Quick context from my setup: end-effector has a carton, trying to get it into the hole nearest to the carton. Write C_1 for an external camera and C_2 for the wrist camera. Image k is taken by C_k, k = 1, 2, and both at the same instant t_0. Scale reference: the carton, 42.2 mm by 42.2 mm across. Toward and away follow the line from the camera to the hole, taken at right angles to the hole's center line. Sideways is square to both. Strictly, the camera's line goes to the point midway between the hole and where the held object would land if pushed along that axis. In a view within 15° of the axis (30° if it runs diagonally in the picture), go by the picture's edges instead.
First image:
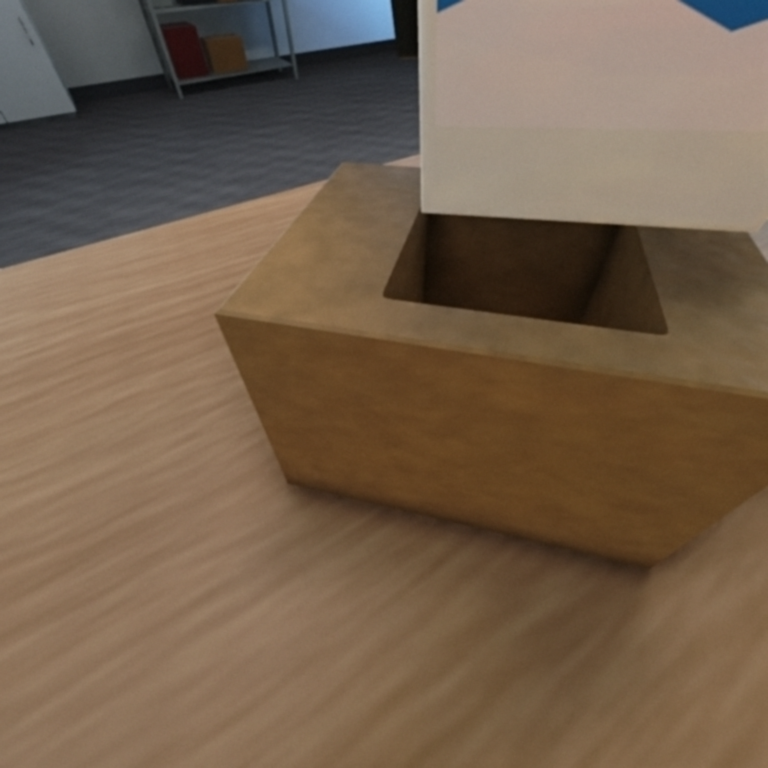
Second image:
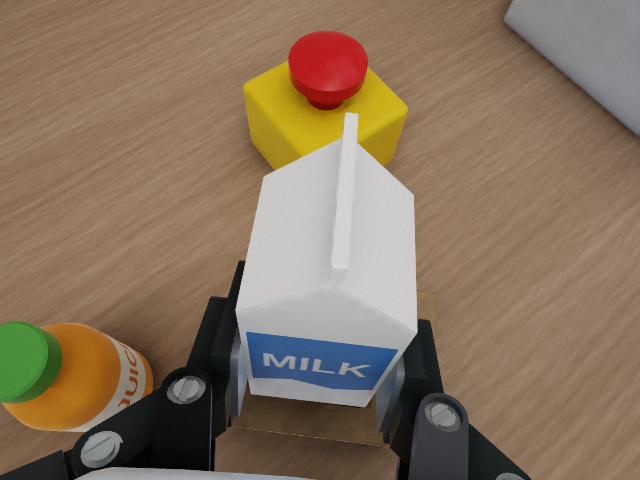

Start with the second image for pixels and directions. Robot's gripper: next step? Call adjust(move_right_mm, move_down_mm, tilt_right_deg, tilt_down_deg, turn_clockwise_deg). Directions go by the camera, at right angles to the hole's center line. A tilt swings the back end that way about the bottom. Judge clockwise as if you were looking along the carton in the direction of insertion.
adjust(4.8, -2.0, -2, 9, 1)

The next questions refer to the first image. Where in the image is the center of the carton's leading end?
(574, 142)

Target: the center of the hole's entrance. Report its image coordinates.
(520, 245)

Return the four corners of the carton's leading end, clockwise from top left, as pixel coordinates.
(459, 83), (699, 82), (758, 235), (420, 215)

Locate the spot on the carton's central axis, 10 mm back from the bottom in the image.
(595, 67)

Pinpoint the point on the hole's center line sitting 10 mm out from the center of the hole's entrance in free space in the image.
(533, 190)

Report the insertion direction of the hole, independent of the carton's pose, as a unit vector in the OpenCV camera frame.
[0.03, 0.67, 0.75]

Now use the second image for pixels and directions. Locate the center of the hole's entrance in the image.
(324, 348)

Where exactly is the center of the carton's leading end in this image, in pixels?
(313, 345)

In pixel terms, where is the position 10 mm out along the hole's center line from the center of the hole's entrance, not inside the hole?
(325, 343)

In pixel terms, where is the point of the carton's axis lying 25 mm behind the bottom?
(318, 320)

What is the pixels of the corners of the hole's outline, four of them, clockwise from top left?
(281, 292), (378, 305), (371, 409), (264, 395)

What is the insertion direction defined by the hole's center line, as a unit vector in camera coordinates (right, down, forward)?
[-0.04, 0.40, 0.92]

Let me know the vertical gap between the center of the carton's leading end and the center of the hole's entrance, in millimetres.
16.9

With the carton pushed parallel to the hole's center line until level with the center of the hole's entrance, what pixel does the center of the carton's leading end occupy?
(312, 353)

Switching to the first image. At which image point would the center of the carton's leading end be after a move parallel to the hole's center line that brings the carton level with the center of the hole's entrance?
(545, 240)

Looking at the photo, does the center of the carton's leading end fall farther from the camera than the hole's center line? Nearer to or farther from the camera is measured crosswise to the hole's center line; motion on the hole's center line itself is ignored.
yes

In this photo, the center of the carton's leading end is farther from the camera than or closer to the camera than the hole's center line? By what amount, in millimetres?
3.0 mm farther

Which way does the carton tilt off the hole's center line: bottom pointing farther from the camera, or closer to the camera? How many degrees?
10 deg farther

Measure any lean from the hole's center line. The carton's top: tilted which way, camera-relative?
Toward the camera.
